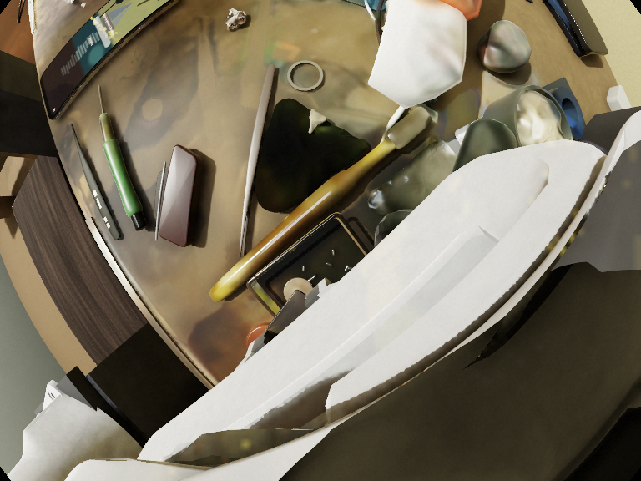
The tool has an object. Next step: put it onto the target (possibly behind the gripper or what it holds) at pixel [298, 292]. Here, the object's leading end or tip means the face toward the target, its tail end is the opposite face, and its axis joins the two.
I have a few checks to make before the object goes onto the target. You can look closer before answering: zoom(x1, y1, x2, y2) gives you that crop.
zoom(240, 260, 360, 380)
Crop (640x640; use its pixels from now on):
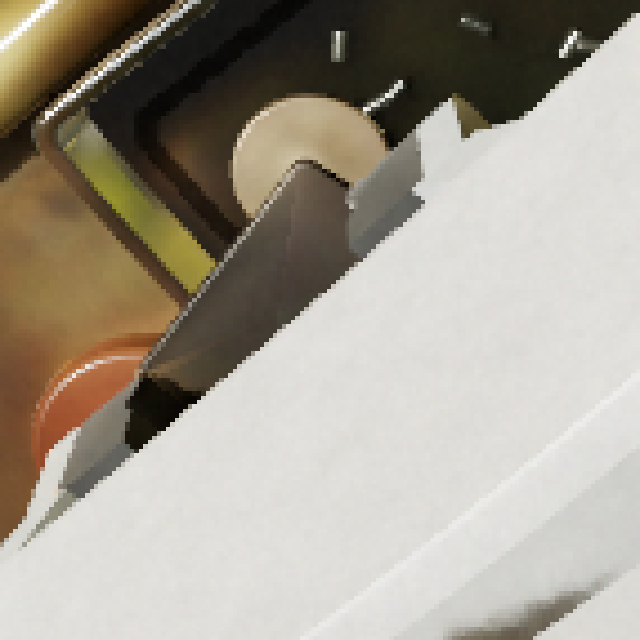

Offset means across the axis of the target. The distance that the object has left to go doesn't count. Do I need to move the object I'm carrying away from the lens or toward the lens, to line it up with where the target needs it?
I need to move it toward the lens.

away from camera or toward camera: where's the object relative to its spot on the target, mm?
away from camera, 2.8 mm

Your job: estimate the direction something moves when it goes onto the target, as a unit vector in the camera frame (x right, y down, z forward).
[-0.05, -0.15, 0.99]

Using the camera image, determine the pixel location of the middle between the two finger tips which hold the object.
(303, 322)

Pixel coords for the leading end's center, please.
(276, 302)

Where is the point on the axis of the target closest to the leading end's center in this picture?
(303, 280)

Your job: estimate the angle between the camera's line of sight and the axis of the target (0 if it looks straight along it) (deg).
19 degrees

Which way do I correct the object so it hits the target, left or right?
right

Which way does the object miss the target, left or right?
left

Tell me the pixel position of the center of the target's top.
(311, 173)

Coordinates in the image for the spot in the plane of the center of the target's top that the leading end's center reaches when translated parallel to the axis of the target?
(289, 192)

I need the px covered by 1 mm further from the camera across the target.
7.5

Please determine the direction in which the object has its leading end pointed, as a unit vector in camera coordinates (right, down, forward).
[-0.07, -0.16, 0.99]
